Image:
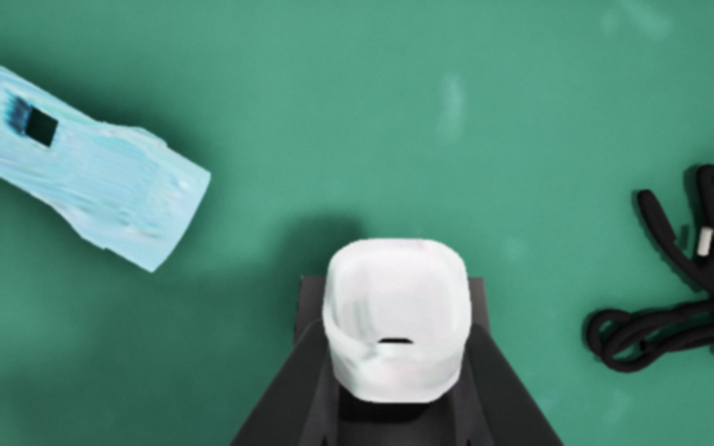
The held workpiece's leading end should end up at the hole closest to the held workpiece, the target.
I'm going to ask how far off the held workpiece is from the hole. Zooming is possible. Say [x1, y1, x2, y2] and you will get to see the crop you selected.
[200, 136, 510, 446]
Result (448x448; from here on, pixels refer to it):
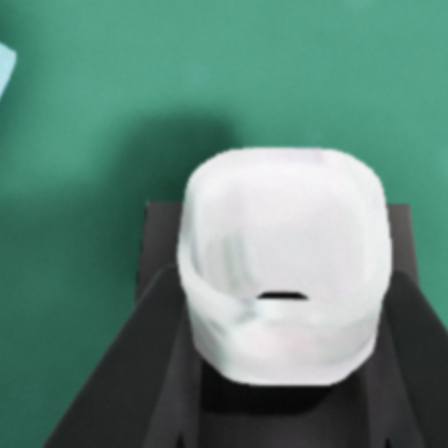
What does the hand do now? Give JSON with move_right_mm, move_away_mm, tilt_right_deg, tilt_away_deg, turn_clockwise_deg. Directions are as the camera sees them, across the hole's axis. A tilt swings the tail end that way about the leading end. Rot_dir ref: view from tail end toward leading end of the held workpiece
{"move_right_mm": -3.3, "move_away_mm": 2.9, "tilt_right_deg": 0, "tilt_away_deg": -10, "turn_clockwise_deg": 0}
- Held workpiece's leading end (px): (282, 317)
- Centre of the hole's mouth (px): (255, 331)
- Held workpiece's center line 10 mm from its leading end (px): (283, 262)
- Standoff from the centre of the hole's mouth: 11 mm
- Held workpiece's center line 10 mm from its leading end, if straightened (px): (283, 277)
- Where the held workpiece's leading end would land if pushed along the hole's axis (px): (282, 353)
